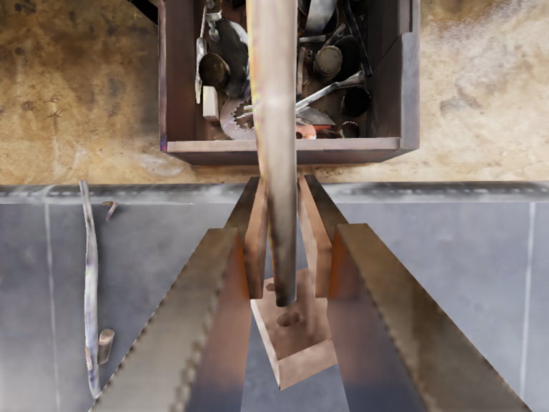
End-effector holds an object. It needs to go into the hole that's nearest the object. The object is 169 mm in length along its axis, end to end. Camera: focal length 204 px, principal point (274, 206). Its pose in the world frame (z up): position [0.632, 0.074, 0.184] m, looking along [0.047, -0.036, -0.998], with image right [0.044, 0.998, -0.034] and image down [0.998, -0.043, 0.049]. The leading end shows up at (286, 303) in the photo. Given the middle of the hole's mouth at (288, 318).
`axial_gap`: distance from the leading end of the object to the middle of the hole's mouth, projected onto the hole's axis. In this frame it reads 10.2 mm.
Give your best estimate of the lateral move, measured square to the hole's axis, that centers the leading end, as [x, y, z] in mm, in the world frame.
[0.0, 1.0, 0.1]
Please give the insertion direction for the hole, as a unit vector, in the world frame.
[0.96, 0.00, -0.28]
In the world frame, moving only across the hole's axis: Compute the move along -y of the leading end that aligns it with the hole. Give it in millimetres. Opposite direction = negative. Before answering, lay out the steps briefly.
Move right ≈ 1.0 mm, along [0.00, 1.00, 0.01]
Move to the far side ≈ -0.1 mm, along [-0.28, 0.01, -0.96]
y: 1.0 × 1.0 + -0.1 × 0.01 = 1.0 mm
Answer: -1.0
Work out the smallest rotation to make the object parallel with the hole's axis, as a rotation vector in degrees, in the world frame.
[0, -4, 0]
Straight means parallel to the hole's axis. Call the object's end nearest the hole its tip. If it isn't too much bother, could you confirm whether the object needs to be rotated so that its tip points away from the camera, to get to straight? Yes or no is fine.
No
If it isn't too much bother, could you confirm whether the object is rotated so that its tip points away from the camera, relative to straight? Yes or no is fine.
Yes
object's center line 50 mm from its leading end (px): (283, 214)
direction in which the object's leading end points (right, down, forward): [0.05, 0.92, 0.39]
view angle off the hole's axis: 42 degrees
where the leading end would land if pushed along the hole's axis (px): (286, 318)
